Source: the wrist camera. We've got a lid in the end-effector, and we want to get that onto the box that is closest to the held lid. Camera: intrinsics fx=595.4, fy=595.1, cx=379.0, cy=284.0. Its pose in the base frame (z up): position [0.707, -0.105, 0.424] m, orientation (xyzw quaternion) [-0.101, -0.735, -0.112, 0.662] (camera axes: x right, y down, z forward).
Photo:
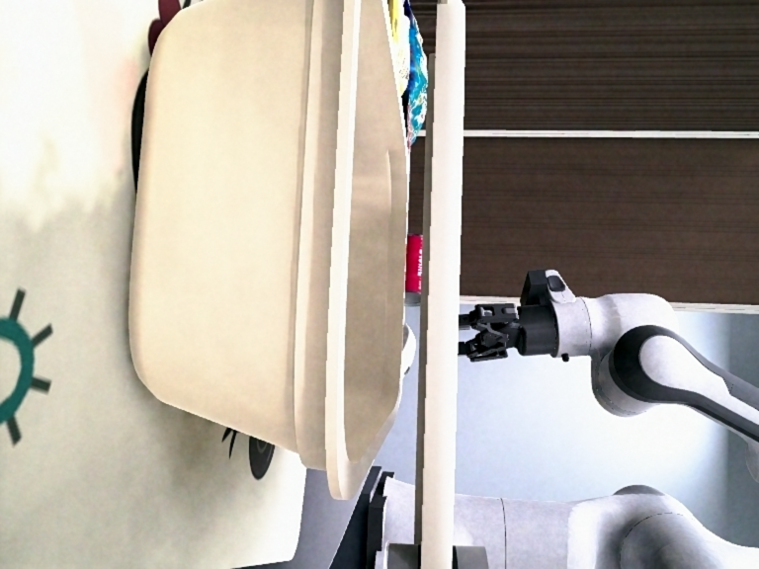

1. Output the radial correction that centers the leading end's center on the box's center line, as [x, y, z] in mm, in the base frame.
[-5.7, -18.0, 0.0]
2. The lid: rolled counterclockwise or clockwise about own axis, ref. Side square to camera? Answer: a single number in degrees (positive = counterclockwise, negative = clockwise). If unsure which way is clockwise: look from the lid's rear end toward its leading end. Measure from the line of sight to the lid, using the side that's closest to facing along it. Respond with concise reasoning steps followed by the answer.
Across its leading end, its midline runs from (422, 513) to (433, 117)
Square to the camera, that would run from (422, 511) to (433, 115)
So it's rolled about 2° clockwise
Answer: -2
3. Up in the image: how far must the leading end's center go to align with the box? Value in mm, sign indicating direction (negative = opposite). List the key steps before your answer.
Leading end at (428, 310), box at (390, 250)
Gap along the axis ≈ 12.8 mm
Pushed straight on, it lands at (388, 309)
Its miss has a component of 59.0 px down in the image
Scale that way ≈ 3.12 px/mm
Offset = 59.0 / 3.12 = 18.9 mm
Answer: 18.9
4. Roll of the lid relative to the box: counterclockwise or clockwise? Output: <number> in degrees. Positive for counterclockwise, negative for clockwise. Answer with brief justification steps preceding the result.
Across its leading end, its midline runs from (422, 513) to (433, 117)
Matched to the box, that would run from (422, 514) to (433, 119)
So it's rolled about 2° counterclockwise
Answer: 2
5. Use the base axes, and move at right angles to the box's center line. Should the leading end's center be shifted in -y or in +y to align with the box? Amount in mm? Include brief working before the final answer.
Move down in the image ≈ -18.9 mm, along [0.29, 0.96, 0.00]
Move away from the camera ≈ 0.2 mm, along [-0.96, 0.29, 0.00]
y: -18.9 × 0.96 + 0.2 × 0.29 = -18.1 mm
Answer: -y, 18.1 mm
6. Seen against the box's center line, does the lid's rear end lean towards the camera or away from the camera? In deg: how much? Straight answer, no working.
0°
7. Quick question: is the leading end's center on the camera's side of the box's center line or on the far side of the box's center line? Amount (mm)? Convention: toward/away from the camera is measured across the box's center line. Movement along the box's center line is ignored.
Can't tell exactly from this view: somewhere between 3.0 mm to the camera's side and 12.0 mm to the far side. A closer look or another angle would help.
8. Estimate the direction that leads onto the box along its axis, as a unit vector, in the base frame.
[0.00, 0.00, -1.00]
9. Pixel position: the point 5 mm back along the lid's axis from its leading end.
(444, 311)
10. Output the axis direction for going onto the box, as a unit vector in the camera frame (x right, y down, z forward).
[-0.99, -0.03, 0.10]
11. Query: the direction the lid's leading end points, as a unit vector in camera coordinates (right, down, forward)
[-0.99, -0.03, 0.10]
